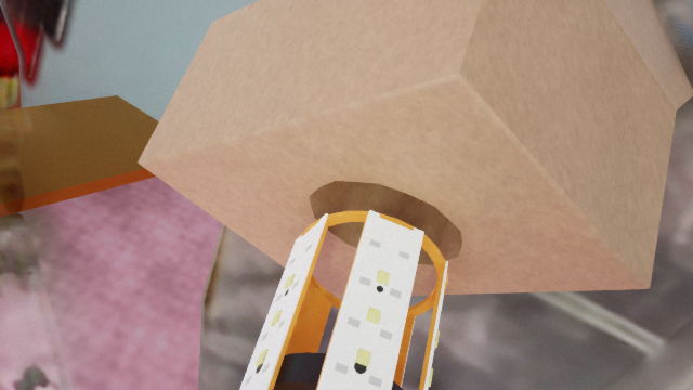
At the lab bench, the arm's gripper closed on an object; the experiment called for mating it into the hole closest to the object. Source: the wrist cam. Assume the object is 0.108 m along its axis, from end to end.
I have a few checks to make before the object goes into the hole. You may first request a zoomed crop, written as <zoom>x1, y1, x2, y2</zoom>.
<zoom>130, 0, 520, 390</zoom>
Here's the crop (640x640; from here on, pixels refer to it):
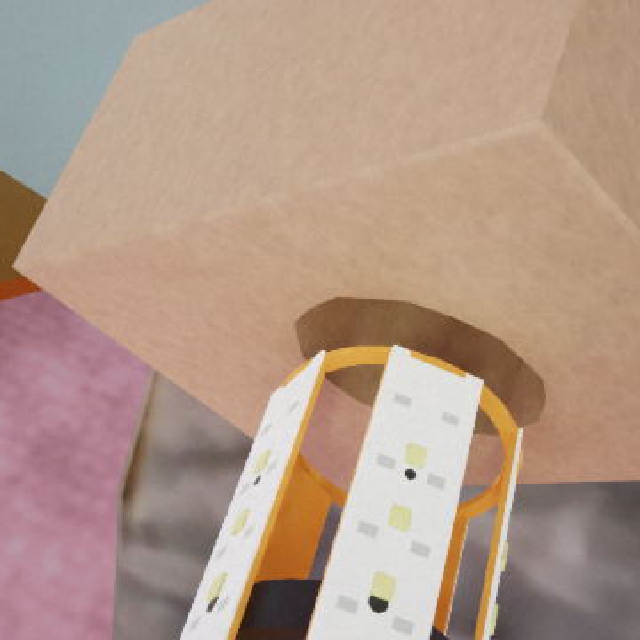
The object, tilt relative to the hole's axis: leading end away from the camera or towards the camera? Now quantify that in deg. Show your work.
If it were straight, the object would be seen about 68° from end-on
It's seen about 49° from end-on
Its tail end leans 68 - 49 = 19° towards the camera, so its leading end points away from the camera
=> 19 deg away
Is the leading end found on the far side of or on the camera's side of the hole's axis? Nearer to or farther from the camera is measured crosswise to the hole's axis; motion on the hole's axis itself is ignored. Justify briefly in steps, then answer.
Leading end at (395, 438), hole at (418, 370)
Gap along the axis ≈ 13.0 mm
Pushed straight in, it lands at (420, 366)
Its miss has a component of 4.6 px towards the camera
Scale that way ≈ 2.73 px/mm
Offset = 4.6 / 2.73 = 1.7 mm
=> camera's side
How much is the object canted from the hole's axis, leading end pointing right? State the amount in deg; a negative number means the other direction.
-3
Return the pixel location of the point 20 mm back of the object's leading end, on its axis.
(368, 540)
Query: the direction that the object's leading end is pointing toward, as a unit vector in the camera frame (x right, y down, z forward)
[0.22, -0.67, 0.71]
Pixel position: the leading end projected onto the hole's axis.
(394, 441)
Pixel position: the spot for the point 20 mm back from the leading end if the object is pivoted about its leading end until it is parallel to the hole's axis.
(355, 557)
